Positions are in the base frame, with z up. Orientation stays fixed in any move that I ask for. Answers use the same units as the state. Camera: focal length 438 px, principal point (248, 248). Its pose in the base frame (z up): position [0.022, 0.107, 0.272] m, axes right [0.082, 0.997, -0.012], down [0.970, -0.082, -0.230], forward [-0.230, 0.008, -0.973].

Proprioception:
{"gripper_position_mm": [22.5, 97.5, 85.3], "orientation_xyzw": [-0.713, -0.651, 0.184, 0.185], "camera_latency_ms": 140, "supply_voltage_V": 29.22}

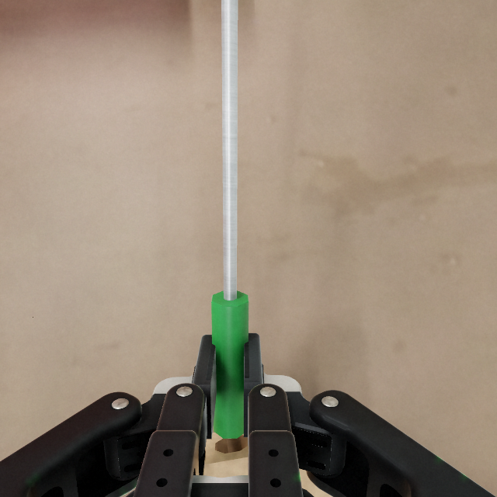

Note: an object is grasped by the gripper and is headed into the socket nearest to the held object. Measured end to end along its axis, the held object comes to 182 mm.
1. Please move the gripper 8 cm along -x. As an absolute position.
[-57.5, 97.5, 85.3]
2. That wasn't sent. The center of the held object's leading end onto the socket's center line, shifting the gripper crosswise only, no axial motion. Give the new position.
[21.5, 96.9, 81.5]
